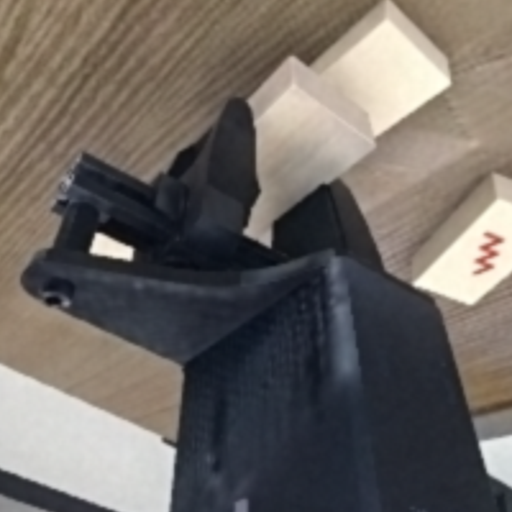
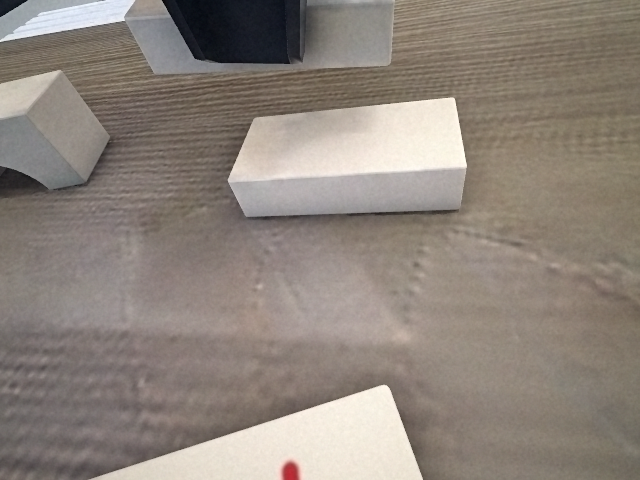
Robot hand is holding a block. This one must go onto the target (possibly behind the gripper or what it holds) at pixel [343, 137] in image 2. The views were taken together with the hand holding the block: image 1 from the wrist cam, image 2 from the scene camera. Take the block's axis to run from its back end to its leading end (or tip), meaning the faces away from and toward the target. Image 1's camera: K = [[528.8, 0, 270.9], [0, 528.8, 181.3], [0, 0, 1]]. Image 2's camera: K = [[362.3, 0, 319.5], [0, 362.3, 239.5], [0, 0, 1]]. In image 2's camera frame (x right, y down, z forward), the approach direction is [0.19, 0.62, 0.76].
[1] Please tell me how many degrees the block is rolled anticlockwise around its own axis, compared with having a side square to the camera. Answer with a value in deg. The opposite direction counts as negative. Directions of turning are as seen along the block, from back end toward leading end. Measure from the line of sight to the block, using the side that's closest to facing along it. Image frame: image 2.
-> -16
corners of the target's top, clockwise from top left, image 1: (251, 134), (386, 17), (454, 84), (314, 181)
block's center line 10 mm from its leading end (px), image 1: (262, 171)
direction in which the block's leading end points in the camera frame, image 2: [0.11, 0.52, 0.85]

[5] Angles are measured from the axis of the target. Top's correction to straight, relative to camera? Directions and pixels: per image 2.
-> 8° away from the camera.

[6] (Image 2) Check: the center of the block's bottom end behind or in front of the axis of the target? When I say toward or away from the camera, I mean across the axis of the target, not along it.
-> behind

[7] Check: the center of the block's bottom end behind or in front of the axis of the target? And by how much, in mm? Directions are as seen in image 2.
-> 21 mm behind
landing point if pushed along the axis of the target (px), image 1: (272, 108)
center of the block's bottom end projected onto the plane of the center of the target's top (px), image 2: (295, 107)
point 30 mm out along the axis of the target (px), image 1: (340, 173)
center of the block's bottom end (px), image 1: (262, 149)
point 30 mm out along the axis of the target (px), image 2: (323, 18)
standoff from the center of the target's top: 21 mm
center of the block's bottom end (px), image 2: (276, 37)
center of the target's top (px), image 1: (345, 111)

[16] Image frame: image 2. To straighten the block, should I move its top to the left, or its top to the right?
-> Top to the left

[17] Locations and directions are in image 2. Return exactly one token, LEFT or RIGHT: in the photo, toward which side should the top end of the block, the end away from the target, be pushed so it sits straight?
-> LEFT
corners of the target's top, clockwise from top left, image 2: (252, 116), (455, 95), (469, 167), (225, 181)

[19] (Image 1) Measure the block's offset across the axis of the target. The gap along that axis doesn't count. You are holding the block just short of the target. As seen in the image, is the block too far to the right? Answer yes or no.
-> No
